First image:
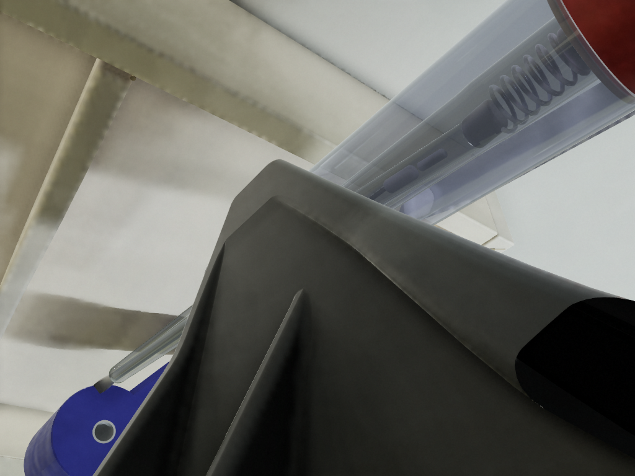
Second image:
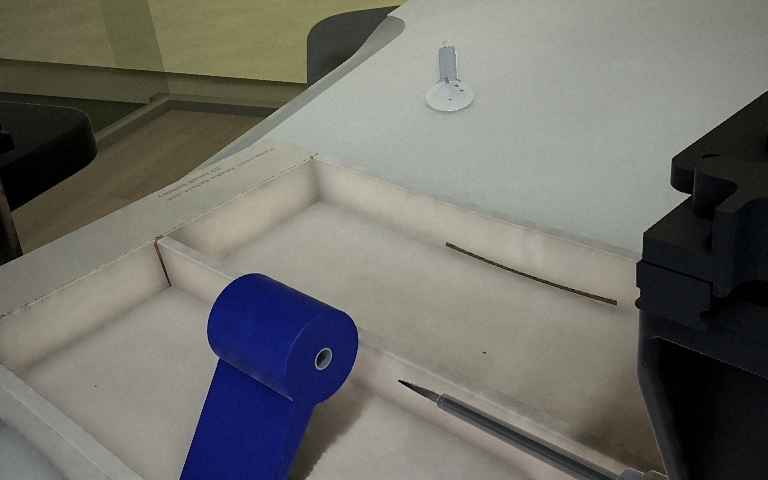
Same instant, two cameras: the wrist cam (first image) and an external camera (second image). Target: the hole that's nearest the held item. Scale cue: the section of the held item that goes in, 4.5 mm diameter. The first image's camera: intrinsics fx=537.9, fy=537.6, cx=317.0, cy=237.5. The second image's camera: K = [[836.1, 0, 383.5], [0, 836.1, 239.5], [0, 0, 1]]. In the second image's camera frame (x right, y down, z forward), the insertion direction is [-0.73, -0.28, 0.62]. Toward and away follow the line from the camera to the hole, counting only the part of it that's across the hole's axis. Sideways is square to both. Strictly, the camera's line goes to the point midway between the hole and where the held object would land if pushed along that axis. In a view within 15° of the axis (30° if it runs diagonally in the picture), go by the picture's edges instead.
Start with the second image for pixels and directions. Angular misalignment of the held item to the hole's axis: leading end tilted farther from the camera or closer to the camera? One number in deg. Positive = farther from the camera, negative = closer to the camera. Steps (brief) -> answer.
Leading end at (401,380)
50 mm back along its center line: (558,458)
If it were straight, that would be at (563,463)
The difference has a component of 6.3 px closer to the camera
At about 1.71 px/mm, that's 6.3 / 1.71 = 3.7 mm
Its rear end leans asin(3.7 / 50) = 4° that way, so its leading end points farther from the camera
Answer: 4
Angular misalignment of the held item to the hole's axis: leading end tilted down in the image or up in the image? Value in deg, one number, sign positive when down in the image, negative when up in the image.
1
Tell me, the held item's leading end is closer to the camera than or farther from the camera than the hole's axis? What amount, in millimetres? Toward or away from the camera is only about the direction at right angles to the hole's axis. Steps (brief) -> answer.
The second image: leading end at (401,380), hole at (323,358)
The first image: leading end at (97,388), hole at (104,431)
Let g be the gap along the axis, d the offset away from the second image's camera, and s the offset downward in the second image
s ≈ -4.4 mm
In the second image it looks 21.2 mm out along the axis: 0.78 g + 0.63 d + 0.01 s = 21.2
In the first image it looks -9.7 mm across the axis (down is positive): -0.98 d + 0.18 s = -9.7
Solving: g = 19.9 mm, d = 9.1 mm
Answer: farther, 9.1 mm
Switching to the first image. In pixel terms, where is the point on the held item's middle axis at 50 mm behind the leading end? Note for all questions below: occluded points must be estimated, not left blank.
(182,328)
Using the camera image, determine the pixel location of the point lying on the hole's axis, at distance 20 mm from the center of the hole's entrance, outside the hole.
(128,411)
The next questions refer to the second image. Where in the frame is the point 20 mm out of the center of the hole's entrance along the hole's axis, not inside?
(376,387)
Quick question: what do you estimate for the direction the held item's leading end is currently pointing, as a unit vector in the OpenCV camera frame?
[-0.70, -0.24, 0.68]
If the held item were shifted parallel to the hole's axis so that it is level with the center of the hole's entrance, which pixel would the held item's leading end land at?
(348,353)
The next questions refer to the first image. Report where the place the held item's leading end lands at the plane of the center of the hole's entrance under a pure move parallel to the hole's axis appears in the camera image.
(75,410)
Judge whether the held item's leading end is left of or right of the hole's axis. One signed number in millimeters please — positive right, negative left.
-9.1
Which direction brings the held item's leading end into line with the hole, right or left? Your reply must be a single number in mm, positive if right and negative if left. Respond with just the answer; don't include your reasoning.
9.1
